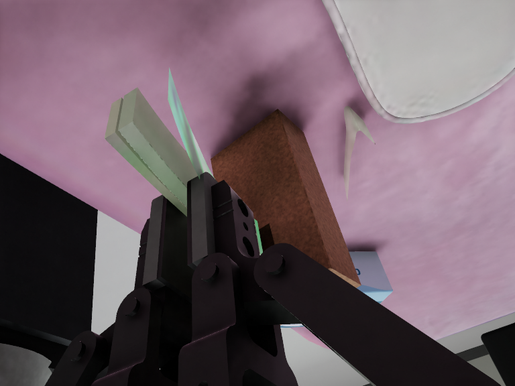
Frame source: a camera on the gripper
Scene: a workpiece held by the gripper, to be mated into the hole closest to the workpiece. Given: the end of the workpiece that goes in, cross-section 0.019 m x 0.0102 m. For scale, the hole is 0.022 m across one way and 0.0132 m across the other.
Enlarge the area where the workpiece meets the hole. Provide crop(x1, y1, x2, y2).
crop(60, 100, 320, 360)
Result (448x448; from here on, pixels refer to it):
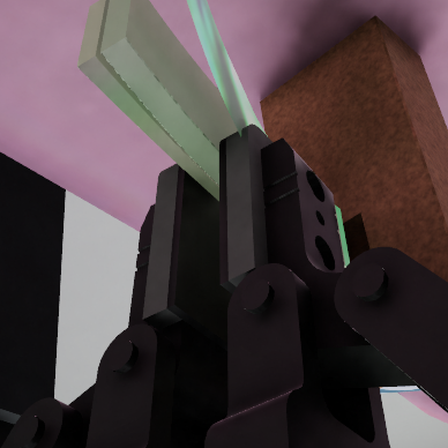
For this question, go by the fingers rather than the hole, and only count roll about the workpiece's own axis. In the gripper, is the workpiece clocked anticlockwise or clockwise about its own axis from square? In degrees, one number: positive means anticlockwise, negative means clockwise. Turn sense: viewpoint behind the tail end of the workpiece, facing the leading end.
1
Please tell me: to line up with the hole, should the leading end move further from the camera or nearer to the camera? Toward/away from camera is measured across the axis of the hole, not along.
nearer
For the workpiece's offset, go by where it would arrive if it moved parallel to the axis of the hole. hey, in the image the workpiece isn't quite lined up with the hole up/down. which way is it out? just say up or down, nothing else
up
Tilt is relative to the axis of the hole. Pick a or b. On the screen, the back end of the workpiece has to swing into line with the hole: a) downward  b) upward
a
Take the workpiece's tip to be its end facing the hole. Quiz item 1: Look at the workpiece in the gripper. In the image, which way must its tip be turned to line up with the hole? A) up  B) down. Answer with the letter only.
A
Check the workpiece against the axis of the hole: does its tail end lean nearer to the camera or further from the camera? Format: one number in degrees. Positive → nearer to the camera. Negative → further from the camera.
1
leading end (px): (328, 246)
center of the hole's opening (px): (348, 261)
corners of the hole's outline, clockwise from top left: (320, 237), (360, 212), (380, 288), (336, 313)
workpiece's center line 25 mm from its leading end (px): (271, 186)
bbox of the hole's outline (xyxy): [320, 212, 380, 313]
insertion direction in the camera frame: [0.62, 0.40, 0.68]
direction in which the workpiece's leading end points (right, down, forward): [0.48, 0.59, 0.65]
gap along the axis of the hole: 7.3 mm
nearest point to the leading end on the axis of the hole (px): (330, 252)
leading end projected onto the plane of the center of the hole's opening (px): (346, 256)
